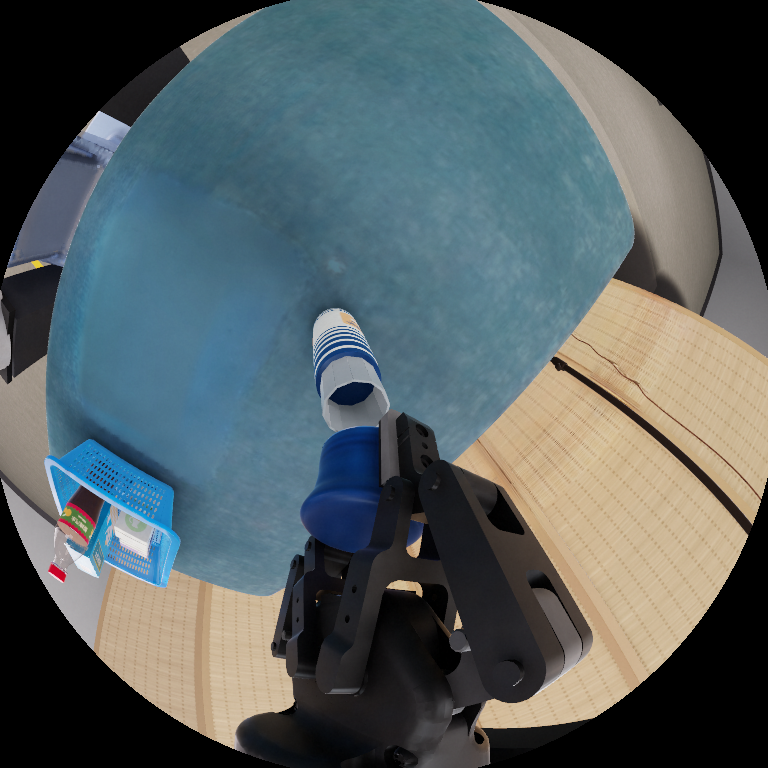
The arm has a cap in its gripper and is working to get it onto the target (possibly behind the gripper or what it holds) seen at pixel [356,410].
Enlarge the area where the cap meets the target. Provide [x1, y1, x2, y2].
[230, 280, 510, 560]
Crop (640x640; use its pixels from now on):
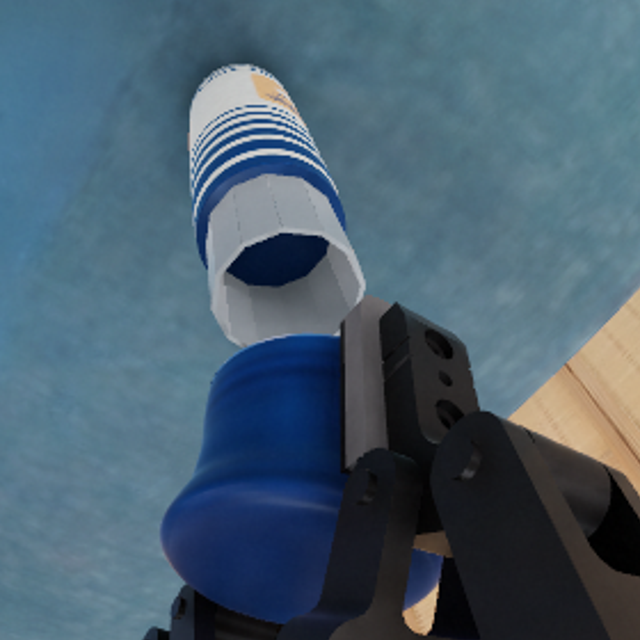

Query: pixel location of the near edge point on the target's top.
(271, 230)

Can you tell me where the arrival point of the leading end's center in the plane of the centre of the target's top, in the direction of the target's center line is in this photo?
(287, 310)

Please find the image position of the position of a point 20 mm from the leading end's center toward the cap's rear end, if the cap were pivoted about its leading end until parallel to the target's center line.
(339, 490)

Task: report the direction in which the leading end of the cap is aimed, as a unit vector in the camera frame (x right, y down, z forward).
[0.04, -0.52, 0.86]

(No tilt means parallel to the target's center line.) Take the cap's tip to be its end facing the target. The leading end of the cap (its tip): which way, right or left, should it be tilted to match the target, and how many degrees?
Left, 16.4°

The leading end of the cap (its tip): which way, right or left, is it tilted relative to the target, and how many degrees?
Right, 16.4°

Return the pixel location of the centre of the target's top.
(289, 297)

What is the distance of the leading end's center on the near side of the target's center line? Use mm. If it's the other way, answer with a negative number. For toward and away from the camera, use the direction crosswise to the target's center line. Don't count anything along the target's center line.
-3.9

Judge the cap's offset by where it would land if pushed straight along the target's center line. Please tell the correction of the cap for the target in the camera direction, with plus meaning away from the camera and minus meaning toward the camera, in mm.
-3.9 mm

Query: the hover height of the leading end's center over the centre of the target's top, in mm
40.6

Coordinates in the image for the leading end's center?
(317, 418)
